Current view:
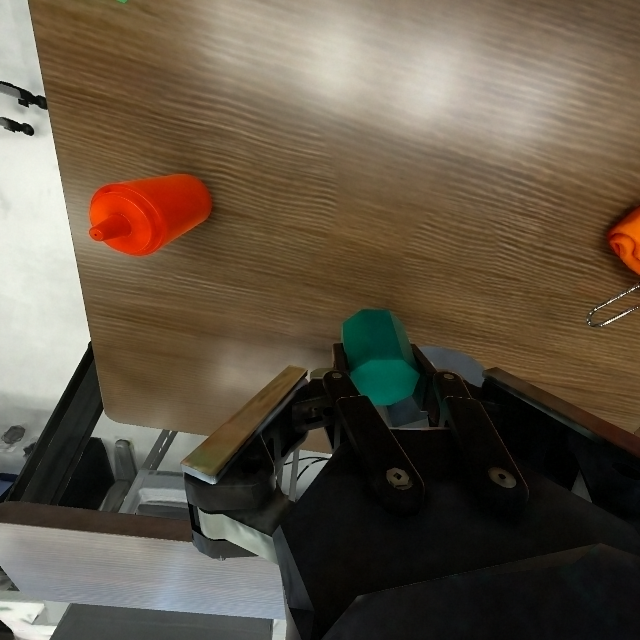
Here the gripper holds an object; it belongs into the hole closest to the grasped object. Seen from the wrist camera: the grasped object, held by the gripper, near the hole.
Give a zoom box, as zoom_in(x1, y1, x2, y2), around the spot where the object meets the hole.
zoom_in(300, 290, 470, 460)
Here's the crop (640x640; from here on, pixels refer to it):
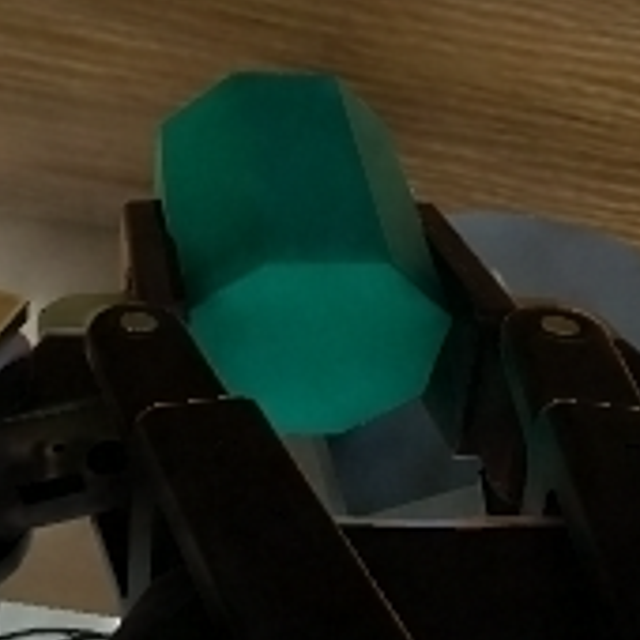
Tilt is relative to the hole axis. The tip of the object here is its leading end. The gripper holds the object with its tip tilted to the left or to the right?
The tip is tilted to the right.
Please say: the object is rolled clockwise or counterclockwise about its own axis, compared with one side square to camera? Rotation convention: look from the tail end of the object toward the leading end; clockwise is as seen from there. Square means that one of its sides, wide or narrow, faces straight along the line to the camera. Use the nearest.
Clockwise
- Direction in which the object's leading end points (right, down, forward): [0.70, 0.56, 0.45]
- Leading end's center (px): (356, 307)
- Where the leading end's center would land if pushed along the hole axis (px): (388, 392)
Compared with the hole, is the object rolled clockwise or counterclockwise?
Clockwise
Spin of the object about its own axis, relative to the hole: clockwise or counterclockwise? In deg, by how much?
7° clockwise
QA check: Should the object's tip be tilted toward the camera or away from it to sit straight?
The tip should be tilted 9° toward the camera.
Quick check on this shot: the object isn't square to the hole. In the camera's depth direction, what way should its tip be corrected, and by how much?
Toward the camera, 9°
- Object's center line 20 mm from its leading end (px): (280, 244)
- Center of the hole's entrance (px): (423, 384)
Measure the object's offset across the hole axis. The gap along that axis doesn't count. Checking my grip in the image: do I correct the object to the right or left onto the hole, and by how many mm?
Right, 6 mm
